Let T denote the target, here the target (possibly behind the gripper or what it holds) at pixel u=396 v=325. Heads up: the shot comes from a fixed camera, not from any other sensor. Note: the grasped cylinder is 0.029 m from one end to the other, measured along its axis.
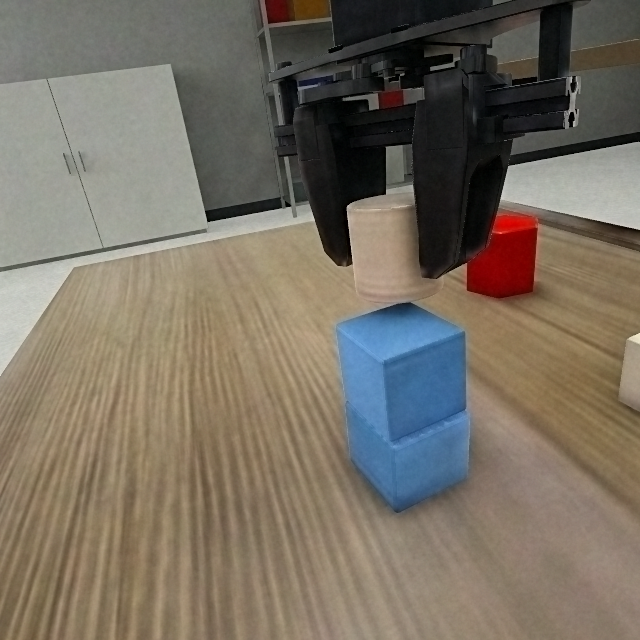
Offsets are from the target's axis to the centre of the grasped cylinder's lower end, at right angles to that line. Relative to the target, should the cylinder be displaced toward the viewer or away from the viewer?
Toward the viewer
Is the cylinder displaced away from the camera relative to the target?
Yes
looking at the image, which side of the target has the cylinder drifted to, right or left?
right
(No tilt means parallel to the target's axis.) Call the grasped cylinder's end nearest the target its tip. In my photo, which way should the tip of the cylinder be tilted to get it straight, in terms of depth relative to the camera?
Away from the camera
